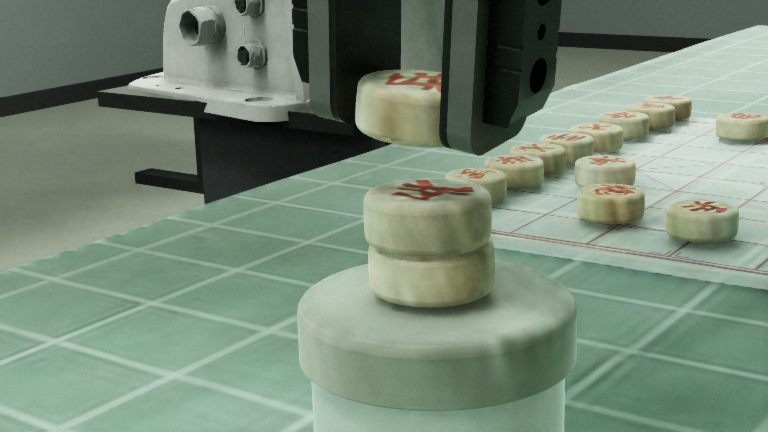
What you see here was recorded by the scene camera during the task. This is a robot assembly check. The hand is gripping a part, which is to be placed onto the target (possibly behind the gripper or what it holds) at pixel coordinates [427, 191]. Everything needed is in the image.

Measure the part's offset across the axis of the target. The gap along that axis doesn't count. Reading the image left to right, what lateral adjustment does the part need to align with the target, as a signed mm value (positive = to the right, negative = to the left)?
+1.4 mm

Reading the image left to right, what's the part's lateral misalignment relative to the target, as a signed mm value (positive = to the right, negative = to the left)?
-1.4 mm

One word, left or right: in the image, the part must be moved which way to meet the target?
right

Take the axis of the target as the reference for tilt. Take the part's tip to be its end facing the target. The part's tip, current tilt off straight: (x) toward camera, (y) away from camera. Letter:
y

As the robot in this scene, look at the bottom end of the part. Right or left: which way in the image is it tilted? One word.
left

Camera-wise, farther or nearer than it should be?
Farther
